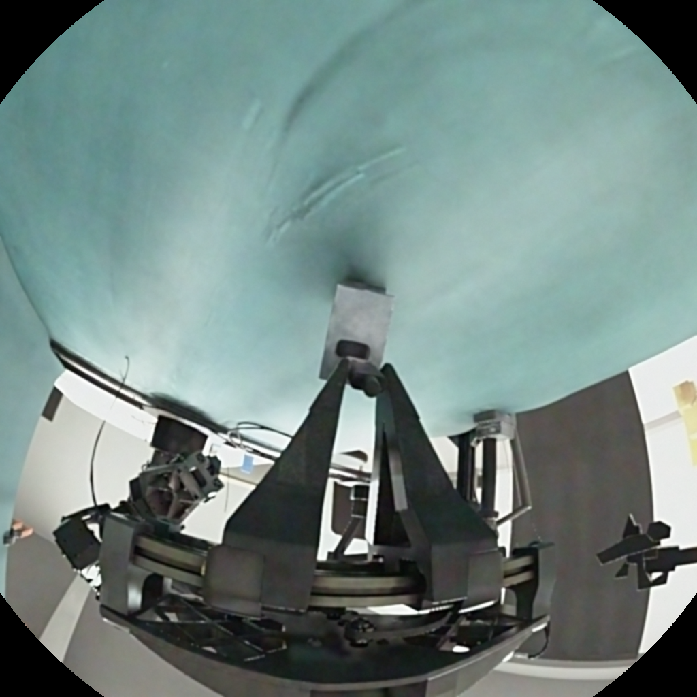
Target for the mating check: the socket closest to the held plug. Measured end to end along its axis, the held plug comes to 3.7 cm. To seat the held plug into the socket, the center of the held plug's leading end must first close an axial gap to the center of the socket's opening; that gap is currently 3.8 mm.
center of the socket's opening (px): (352, 351)
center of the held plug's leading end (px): (357, 363)
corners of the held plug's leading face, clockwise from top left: (346, 356), (371, 361), (368, 369), (344, 365)
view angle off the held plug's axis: 17°
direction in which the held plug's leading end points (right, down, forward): [-0.11, -0.21, 0.97]
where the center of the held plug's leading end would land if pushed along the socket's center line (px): (357, 362)
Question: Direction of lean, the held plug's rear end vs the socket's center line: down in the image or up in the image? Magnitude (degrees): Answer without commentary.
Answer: down, 12°
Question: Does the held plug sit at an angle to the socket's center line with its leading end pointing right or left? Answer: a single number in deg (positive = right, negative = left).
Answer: -6
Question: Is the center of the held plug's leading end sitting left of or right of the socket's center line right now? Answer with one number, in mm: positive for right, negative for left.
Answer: 2.5
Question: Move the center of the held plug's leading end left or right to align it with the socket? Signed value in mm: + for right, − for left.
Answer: -2.5
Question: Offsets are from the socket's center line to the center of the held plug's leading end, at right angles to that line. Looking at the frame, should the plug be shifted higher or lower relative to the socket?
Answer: Higher
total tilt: 13°
